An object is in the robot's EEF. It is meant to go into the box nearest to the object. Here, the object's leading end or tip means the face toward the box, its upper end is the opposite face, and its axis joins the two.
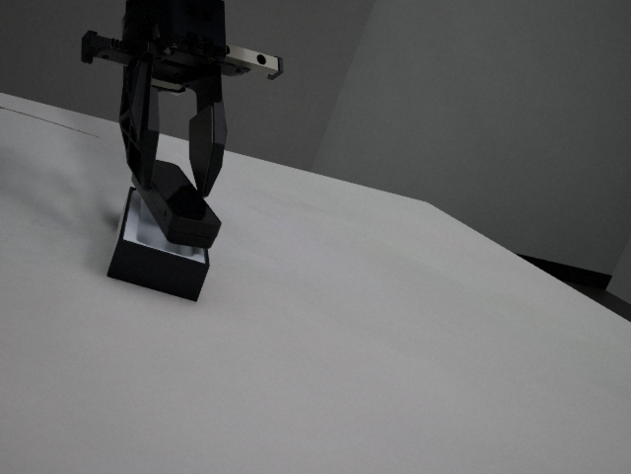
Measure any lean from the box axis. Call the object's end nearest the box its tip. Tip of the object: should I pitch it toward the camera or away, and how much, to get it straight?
Toward, 4°

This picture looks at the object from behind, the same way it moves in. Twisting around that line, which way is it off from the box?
Counterclockwise.

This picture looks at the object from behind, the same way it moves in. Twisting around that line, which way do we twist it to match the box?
Clockwise.
